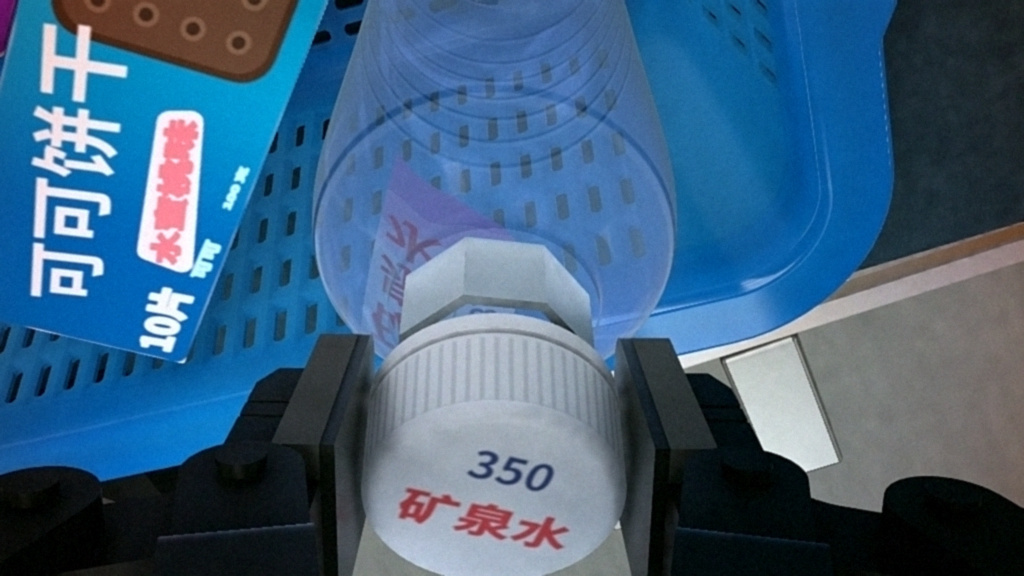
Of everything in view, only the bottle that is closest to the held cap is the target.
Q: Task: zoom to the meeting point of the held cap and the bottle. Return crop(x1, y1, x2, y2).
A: crop(310, 216, 670, 576)
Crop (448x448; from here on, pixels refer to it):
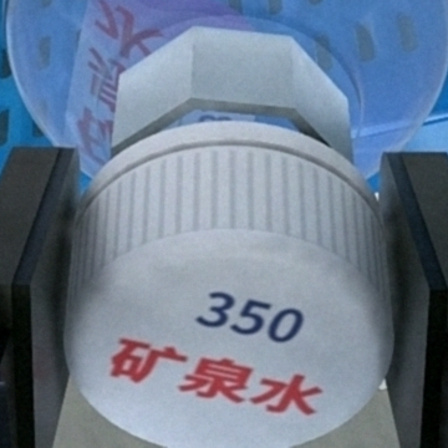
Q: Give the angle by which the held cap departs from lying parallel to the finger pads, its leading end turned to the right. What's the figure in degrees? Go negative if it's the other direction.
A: 0
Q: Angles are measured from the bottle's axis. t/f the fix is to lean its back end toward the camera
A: true
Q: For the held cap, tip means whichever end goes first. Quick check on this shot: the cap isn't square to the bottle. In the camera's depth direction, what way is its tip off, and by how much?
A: Toward the camera, 4°
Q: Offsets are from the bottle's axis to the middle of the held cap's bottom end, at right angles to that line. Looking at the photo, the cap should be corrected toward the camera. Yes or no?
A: Yes
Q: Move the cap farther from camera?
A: No
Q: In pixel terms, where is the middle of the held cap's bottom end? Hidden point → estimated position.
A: [229, 236]
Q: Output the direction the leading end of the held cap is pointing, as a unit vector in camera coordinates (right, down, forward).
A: [-0.01, -0.63, 0.77]
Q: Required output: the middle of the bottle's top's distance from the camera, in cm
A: 15.3 cm
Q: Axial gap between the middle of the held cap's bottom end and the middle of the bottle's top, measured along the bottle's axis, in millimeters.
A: 2.2 mm
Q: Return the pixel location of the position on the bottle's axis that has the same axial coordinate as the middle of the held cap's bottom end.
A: [228, 212]
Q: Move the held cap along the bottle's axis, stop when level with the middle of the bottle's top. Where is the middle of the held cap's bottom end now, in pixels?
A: [229, 222]
